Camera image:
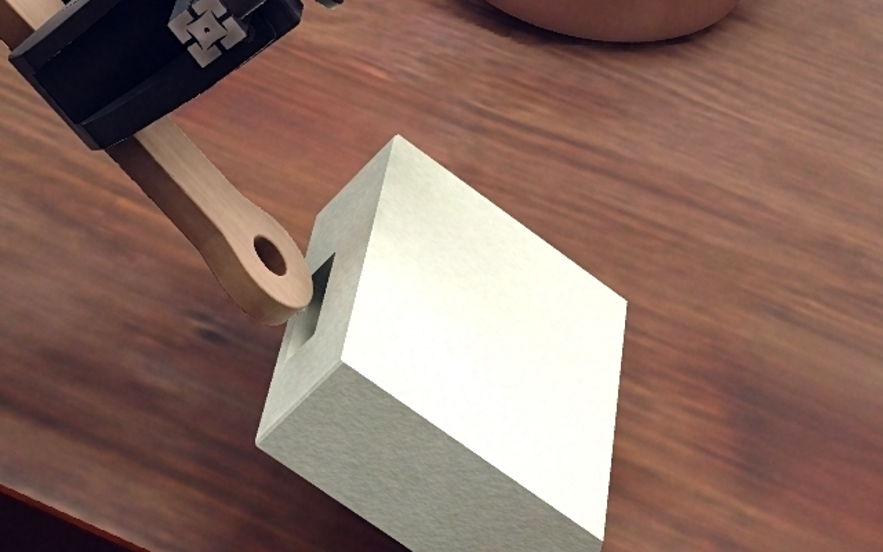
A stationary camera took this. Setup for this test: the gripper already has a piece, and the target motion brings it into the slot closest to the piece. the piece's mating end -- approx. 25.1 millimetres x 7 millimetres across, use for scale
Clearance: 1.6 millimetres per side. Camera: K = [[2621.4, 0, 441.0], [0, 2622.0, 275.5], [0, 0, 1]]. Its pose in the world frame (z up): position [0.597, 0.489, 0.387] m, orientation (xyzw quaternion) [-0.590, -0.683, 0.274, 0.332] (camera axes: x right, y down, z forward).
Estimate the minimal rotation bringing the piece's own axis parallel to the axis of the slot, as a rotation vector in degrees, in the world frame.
[9, 3, 6]
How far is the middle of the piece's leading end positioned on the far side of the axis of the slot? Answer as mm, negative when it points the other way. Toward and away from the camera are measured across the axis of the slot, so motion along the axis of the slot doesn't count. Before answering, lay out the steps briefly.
Leading end at [299, 308], slot at [310, 306]
Gap along the axis ≈ 1.4 mm
Pushed straight in, it lands at [305, 312]
Its miss has a component of 1.1 px away from the camera
Scale that way ≈ 1.29 px/mm
Offset = 1.1 / 1.29 = 0.9 mm
Answer: 0.9
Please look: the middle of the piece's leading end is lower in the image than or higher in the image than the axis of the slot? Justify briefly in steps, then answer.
Leading end at [299, 308], slot at [310, 306]
Gap along the axis ≈ 1.4 mm
Pushed straight in, it lands at [305, 312]
Its miss has a component of 7.6 px down in the image
Scale that way ≈ 4.98 px/mm
Offset = 7.6 / 4.98 = 1.5 mm
Answer: Lower
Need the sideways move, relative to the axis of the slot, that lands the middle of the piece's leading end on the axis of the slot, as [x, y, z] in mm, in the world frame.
[-0.2, 0.9, 1.5]
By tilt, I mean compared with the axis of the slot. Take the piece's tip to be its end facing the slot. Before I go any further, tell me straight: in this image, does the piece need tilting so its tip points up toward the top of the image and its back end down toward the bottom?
Yes
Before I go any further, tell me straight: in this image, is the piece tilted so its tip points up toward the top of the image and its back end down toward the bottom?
No
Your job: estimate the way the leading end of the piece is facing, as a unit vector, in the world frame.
[0.18, 0.75, -0.63]
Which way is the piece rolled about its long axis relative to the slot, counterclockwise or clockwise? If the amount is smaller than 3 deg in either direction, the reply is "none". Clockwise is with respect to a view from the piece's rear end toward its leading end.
Counterclockwise
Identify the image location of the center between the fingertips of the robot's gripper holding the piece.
[57, 84]
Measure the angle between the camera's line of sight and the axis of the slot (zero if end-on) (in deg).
75
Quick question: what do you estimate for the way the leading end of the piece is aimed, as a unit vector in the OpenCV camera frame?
[0.65, 0.71, 0.27]
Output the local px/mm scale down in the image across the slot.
5.0
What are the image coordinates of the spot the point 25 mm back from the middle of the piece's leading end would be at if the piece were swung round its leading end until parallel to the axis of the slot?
[199, 238]
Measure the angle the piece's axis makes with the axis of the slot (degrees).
12
